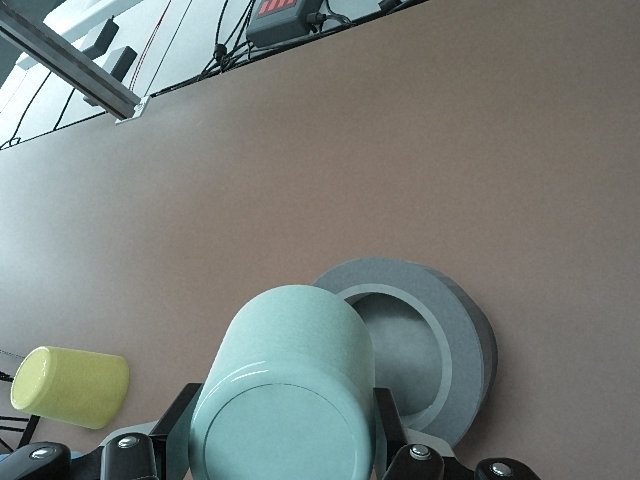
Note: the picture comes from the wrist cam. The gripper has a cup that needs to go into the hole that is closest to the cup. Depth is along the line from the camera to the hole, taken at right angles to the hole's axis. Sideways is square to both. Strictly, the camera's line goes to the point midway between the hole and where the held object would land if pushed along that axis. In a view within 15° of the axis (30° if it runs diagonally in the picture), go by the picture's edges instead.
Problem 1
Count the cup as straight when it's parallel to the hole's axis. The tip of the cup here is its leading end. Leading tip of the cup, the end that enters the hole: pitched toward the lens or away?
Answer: Away
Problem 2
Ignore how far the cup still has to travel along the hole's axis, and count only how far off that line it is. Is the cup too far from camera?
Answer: Yes
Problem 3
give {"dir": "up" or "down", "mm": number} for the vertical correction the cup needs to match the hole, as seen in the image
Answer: {"dir": "down", "mm": 13.8}
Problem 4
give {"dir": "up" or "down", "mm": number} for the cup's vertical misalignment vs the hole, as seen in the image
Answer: {"dir": "up", "mm": 13.8}
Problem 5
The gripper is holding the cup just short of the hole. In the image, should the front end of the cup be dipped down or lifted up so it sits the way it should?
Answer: down
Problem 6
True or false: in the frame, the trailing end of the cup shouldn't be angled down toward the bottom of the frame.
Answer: True
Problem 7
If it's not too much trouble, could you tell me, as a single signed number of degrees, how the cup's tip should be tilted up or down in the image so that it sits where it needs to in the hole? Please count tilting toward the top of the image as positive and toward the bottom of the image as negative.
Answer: -20°
